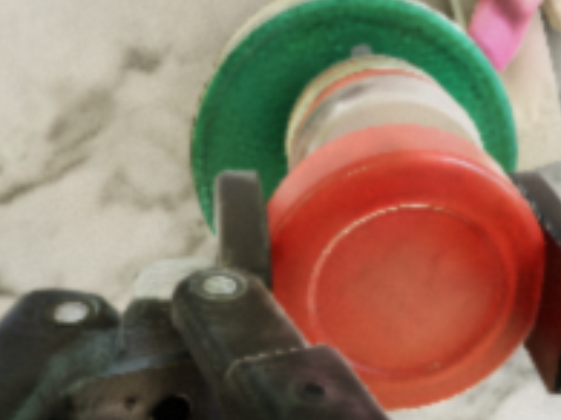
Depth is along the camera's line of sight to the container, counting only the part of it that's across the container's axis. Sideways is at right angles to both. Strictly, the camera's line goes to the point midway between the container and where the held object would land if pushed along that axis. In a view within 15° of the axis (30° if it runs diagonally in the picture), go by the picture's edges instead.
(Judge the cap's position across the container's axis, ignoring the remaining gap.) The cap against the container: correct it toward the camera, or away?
away
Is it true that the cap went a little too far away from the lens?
No
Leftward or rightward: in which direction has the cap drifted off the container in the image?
Leftward
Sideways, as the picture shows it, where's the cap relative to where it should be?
Too far left
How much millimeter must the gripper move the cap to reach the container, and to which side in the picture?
6 mm to the right
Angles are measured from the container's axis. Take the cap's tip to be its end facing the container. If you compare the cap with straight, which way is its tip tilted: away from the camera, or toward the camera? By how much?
Toward the camera, 9 degrees
